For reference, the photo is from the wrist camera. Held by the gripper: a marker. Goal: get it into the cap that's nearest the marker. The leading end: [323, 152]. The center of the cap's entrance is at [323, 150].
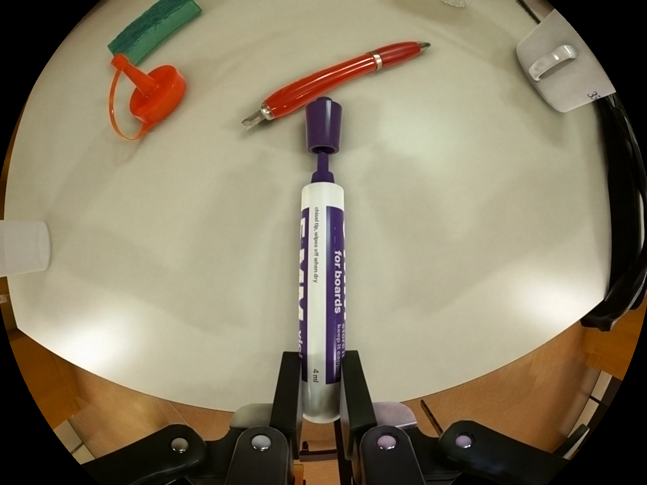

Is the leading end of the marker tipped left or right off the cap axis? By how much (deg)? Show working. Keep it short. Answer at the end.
Leading end at [323, 152]
50 mm back along its center line: [322, 266]
If it were straight, that would be at [321, 265]
The difference has a component of 1.3 px right
At about 2.48 px/mm, that's 1.3 / 2.48 = 0.5 mm
Its back end leans asin(0.5 / 50) = 1° that way, so its leading end points left
=> 1 degree left

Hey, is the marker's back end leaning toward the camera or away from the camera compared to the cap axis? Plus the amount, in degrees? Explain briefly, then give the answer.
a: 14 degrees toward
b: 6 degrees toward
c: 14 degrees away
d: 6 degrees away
If it were straight, the marker would be seen about 70° from end-on
It's seen about 56° from end-on
Its back end leans 70 - 56 = 14° toward the camera, so its leading end points away from the camera
=> a

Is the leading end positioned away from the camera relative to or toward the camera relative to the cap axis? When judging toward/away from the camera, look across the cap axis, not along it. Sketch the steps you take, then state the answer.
Leading end at [323, 152], cap at [323, 150]
Gap along the axis ≈ 3.8 mm
Pushed straight in, it lands at [323, 144]
Its miss has a component of 6.0 px toward the camera
Scale that way ≈ 0.77 px/mm
Offset = 6.0 / 0.77 = 7.8 mm
=> toward
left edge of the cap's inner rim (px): [311, 150]
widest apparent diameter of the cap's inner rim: 23 px
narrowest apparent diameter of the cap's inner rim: 8 px
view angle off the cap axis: 69 degrees
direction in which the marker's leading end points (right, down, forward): [0.00, -0.98, 0.19]
